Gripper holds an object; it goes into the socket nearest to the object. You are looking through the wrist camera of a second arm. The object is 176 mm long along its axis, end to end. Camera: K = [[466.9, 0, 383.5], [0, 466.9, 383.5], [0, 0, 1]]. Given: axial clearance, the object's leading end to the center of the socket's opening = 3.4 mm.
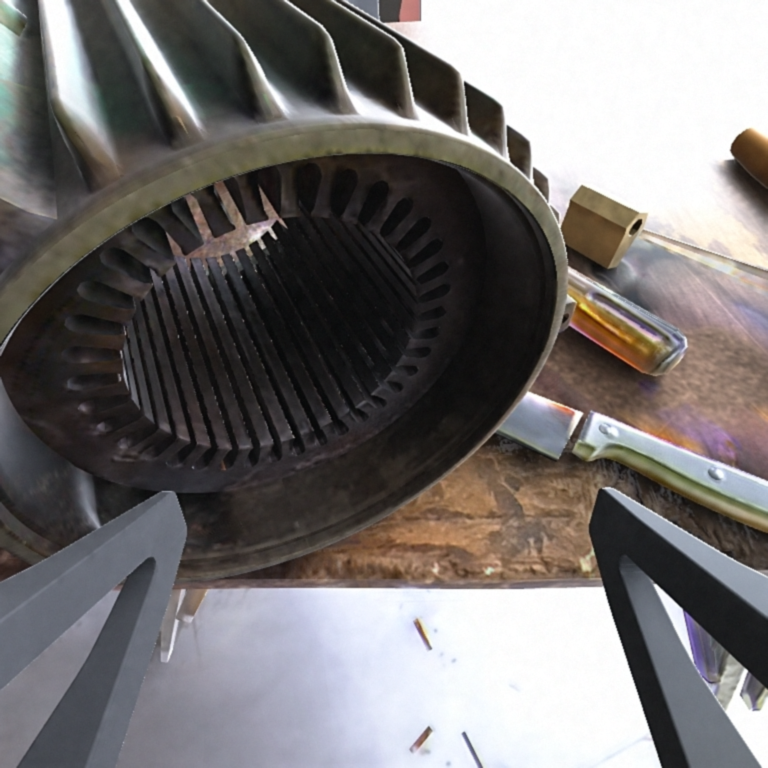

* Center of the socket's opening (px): x=635, y=227
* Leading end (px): x=641, y=233
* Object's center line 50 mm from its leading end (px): x=725, y=266
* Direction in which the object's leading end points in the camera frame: [-0.70, -0.53, 0.48]
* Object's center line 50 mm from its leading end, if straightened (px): x=717, y=272
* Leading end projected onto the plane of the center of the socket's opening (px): x=636, y=230
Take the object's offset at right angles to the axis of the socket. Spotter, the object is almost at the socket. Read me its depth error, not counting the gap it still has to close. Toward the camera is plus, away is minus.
-4.4 mm
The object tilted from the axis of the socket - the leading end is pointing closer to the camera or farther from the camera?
Closer
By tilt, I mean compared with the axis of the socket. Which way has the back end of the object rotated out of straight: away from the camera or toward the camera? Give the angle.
Away from the camera, 8°
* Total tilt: 10 degrees
